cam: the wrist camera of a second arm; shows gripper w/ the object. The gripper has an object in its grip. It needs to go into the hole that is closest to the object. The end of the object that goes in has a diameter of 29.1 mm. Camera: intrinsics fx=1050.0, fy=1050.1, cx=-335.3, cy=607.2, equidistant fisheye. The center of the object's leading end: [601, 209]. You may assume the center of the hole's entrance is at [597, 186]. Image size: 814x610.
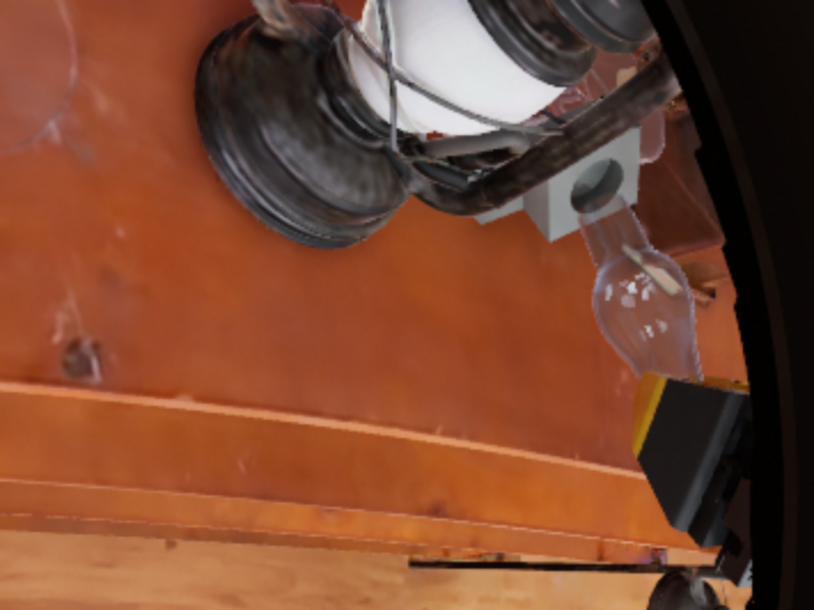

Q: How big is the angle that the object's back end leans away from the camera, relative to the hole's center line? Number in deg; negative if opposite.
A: 6

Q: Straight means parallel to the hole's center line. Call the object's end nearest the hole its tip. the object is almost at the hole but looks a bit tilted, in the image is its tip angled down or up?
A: its tip is angled up.

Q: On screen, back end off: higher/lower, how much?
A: Lower, 13°

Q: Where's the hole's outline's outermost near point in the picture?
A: [584, 170]

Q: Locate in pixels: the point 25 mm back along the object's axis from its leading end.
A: [623, 256]

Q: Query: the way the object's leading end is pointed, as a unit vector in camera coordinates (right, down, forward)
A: [-0.06, -0.96, 0.28]

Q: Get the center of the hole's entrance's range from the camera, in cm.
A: 54.6 cm

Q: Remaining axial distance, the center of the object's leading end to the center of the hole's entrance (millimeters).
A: 7.4 mm

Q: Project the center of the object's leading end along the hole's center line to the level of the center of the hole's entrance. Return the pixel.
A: [592, 198]

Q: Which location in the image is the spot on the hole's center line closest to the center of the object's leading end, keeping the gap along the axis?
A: [605, 197]

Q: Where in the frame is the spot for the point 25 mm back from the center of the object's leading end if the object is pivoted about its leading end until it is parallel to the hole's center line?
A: [630, 248]
